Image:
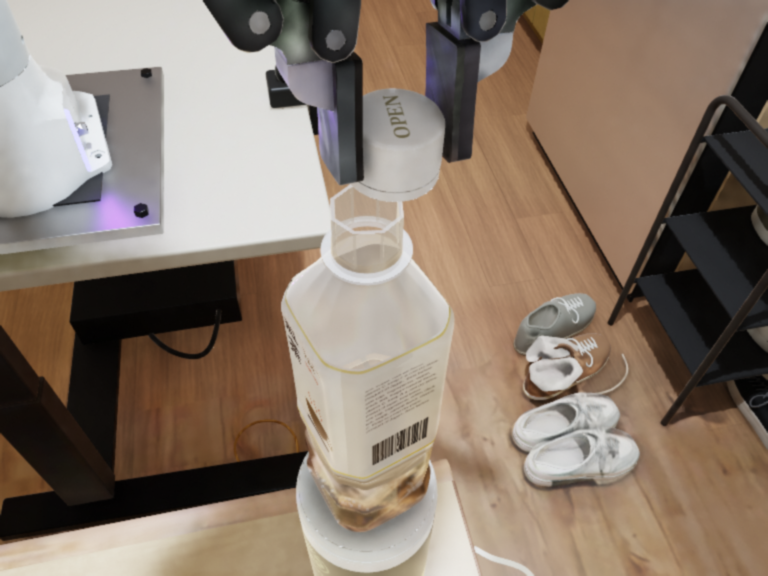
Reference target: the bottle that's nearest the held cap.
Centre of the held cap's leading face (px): (391, 168)

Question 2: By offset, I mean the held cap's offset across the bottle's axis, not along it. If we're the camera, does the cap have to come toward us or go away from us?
toward us

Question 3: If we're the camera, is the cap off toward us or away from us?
away from us
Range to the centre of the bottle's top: 22.0 cm
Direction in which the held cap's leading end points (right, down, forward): [-0.06, 0.60, 0.79]
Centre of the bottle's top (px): (366, 207)
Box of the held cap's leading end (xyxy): [343, 136, 438, 202]

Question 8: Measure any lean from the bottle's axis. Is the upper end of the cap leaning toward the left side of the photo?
No

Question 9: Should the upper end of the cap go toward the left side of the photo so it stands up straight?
Yes
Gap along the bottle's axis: 11.5 mm

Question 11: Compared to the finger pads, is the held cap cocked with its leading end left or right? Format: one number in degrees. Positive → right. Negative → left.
0
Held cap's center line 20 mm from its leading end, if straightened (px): (393, 116)
